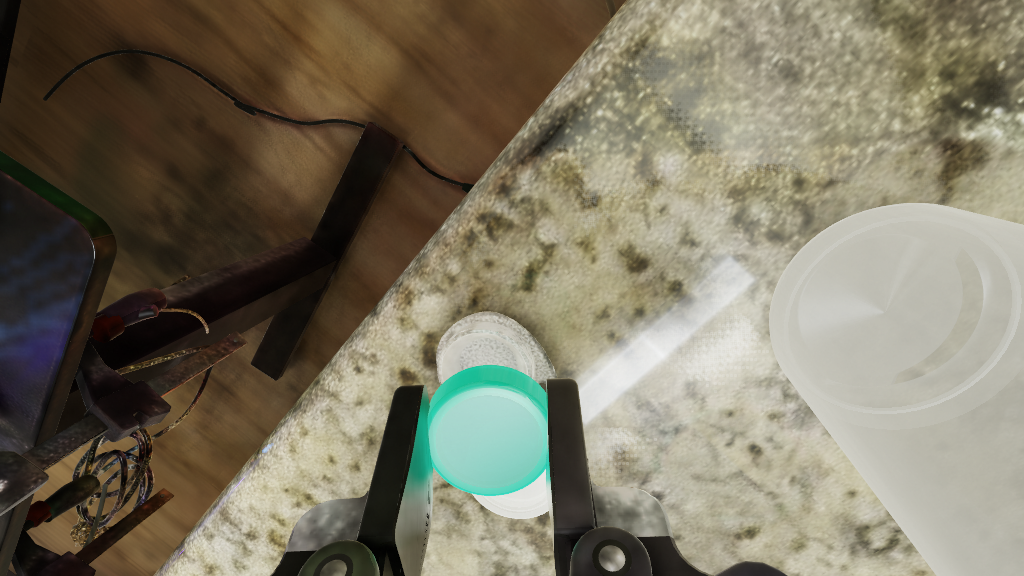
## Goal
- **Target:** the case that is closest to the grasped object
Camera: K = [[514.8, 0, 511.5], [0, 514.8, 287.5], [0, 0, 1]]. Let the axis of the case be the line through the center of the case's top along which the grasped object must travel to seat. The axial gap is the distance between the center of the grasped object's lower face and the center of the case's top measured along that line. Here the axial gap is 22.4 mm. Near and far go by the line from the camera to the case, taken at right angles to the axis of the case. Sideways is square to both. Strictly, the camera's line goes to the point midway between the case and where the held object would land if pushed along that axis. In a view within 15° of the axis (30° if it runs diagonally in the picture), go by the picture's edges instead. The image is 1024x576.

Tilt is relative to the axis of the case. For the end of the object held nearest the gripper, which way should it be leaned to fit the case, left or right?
left
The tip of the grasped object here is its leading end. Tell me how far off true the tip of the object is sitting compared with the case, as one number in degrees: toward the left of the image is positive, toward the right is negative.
8.2°
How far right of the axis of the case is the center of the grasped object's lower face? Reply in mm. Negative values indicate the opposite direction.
6.6
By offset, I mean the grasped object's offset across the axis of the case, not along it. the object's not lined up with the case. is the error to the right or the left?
to the right
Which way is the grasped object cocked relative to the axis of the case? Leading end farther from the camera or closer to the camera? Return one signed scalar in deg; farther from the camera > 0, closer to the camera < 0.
3.9
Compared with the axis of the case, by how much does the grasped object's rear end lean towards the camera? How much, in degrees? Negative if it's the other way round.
3.9
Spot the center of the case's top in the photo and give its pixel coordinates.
[484, 374]
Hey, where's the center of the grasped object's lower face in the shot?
[491, 422]
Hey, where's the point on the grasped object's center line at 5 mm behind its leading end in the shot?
[490, 434]
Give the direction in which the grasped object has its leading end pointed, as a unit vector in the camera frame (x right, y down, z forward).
[0.01, -0.30, 0.96]
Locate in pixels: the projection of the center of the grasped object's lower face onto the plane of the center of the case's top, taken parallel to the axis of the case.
[507, 379]
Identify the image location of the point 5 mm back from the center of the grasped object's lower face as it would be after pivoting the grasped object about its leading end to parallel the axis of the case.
[486, 434]
